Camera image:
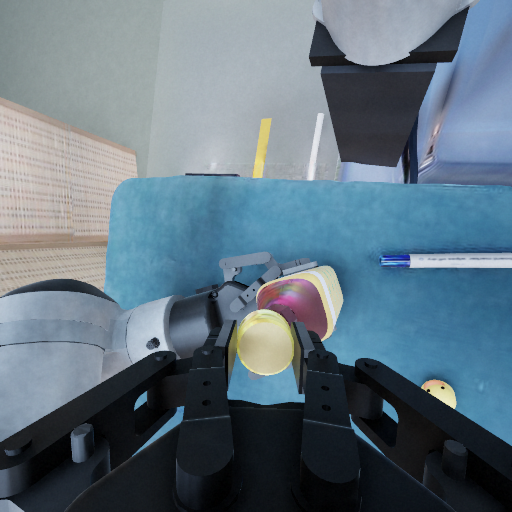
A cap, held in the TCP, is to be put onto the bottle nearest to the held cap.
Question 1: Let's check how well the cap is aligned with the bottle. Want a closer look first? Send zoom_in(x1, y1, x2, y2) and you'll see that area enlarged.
zoom_in(220, 290, 320, 390)
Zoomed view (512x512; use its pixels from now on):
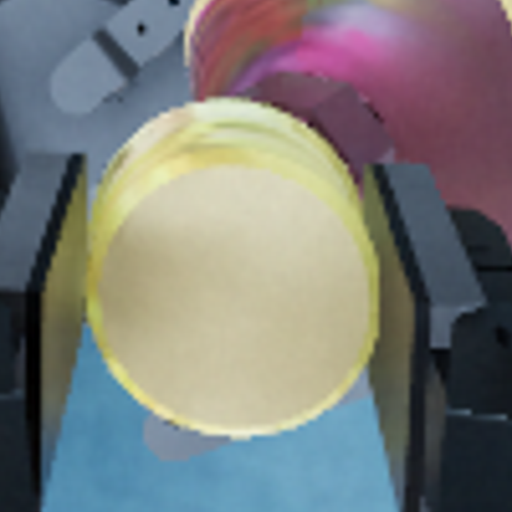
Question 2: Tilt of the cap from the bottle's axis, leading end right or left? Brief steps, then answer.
Leading end at (226, 233)
20 mm back along its center line: (228, 288)
If it were straight, that would be at (162, 287)
The difference has a component of 62.3 px right
At about 8.75 px/mm, that's 62.3 / 8.75 = 7.1 mm
Its back end leans asin(7.1 / 20) = 21° that way, so its leading end points left
Answer: left
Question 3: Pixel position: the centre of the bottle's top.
(263, 197)
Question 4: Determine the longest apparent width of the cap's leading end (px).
273
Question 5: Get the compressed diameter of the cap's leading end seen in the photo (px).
266
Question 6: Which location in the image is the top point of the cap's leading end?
(226, 96)
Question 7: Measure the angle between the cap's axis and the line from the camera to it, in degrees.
16
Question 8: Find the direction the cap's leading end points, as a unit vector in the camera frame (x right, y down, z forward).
[0.02, 0.01, 1.00]
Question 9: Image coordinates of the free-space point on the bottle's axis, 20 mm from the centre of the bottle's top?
(209, 242)
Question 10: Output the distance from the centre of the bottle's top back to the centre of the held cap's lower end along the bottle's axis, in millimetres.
16.1
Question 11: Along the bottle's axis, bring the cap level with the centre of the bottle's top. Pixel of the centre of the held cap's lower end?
(268, 197)
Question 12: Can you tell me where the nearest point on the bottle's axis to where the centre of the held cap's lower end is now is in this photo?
(221, 232)
